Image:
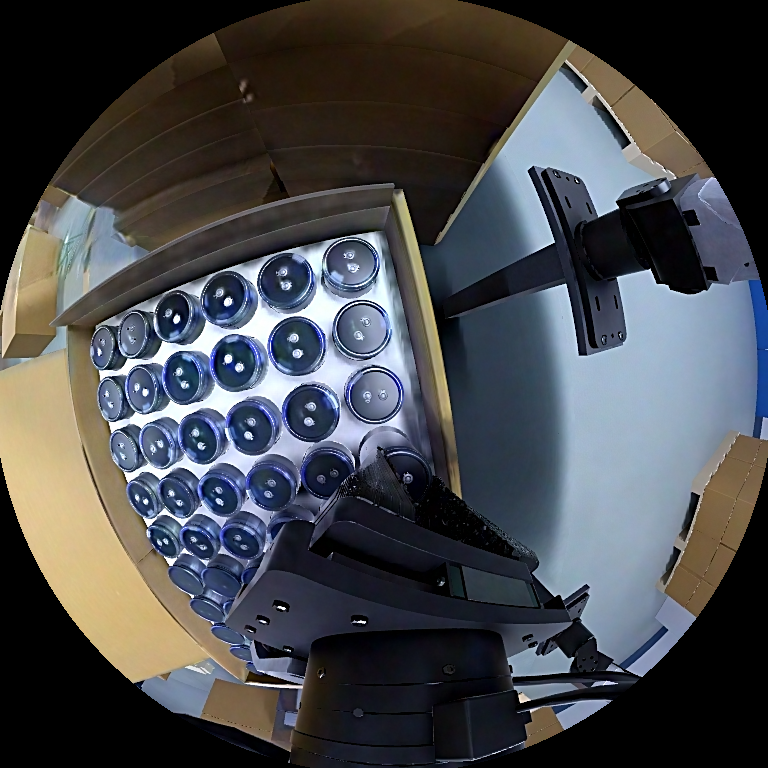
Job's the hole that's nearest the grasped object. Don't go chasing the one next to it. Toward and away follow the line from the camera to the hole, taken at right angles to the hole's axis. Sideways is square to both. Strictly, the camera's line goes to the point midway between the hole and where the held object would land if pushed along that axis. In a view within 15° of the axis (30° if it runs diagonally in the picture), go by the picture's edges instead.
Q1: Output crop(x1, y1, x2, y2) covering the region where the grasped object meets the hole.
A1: crop(310, 410, 420, 520)
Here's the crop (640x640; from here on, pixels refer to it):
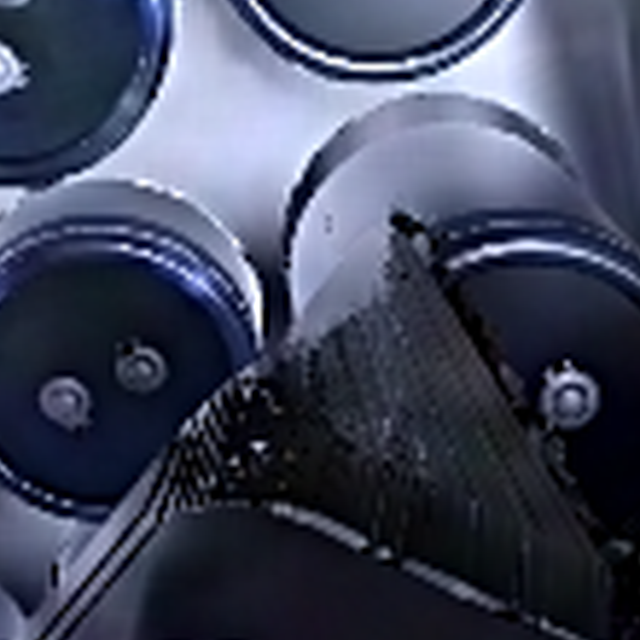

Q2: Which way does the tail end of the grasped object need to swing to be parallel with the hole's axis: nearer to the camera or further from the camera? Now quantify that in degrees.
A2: Further, 3.7 degrees
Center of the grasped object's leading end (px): (444, 270)
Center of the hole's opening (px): (437, 241)
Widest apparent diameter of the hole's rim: 306 px
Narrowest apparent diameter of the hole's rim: 279 px
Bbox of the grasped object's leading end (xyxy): [290, 121, 595, 412]
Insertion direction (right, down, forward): [-0.16, -0.09, 0.98]
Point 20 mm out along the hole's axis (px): (465, 297)
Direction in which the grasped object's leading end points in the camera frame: [-0.14, -0.03, 0.99]
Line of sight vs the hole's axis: 21.6 degrees
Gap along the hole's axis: 9.1 mm
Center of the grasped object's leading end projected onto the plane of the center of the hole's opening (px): (432, 246)
